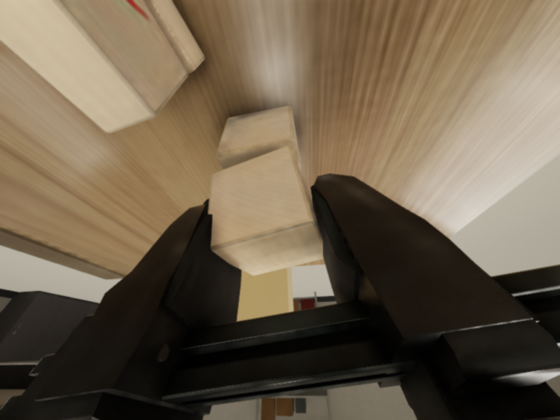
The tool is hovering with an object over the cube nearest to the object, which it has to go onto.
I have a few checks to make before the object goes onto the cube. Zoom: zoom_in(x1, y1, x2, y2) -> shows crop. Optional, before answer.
zoom_in(190, 100, 370, 280)
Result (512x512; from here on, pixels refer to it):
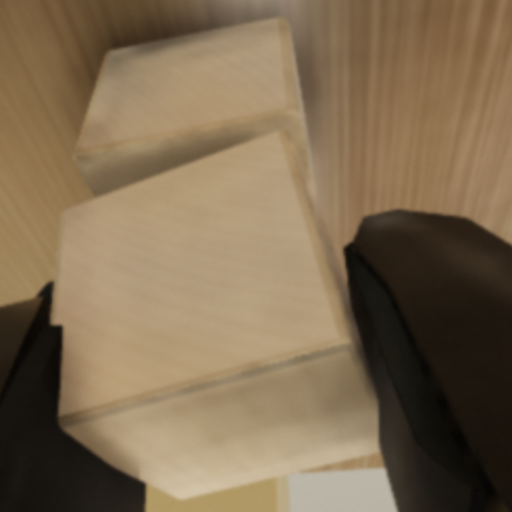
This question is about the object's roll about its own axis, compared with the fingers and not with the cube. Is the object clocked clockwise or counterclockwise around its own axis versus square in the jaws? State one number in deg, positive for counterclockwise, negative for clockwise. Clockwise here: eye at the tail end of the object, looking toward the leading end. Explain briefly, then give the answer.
Across its leading end, its midline runs from (122, 278) to (321, 208)
Square in the fingers, that would run from (115, 268) to (323, 220)
So it's rolled about 9° counterclockwise
=> 9
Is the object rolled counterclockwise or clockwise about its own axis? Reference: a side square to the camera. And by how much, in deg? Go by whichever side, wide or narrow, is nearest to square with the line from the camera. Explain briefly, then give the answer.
Across its leading end, its midline runs from (122, 278) to (321, 208)
Square to the camera, that would run from (109, 256) to (323, 233)
So it's rolled about 19° counterclockwise
=> 19° counterclockwise
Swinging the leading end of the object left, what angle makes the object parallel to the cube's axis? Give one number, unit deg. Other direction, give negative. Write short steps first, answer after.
Leading end at (217, 244)
20 mm back along its center line: (231, 364)
If it were straight, that would be at (213, 363)
The difference has a component of 18.6 px right
At about 8.36 px/mm, that's 18.6 / 8.36 = 2.2 mm
Its tail end leans asin(2.2 / 20) = 6° that way, so its leading end points left
=> -6
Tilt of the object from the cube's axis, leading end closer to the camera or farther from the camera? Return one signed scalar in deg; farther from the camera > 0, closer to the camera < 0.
-1
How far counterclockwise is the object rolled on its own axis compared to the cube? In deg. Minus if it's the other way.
8
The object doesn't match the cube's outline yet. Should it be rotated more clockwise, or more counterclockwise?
It should be rotated more clockwise.
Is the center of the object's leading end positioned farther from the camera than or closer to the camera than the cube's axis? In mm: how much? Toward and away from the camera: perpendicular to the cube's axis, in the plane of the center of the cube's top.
0.1 mm closer
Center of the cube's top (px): (212, 219)
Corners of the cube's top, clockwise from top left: (66, 158), (302, 109), (327, 268), (150, 296)
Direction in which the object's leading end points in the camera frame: [-0.13, -0.80, 0.58]
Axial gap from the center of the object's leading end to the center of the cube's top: 5.4 mm
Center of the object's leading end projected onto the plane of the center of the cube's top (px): (218, 219)
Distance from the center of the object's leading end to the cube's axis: 0.9 mm
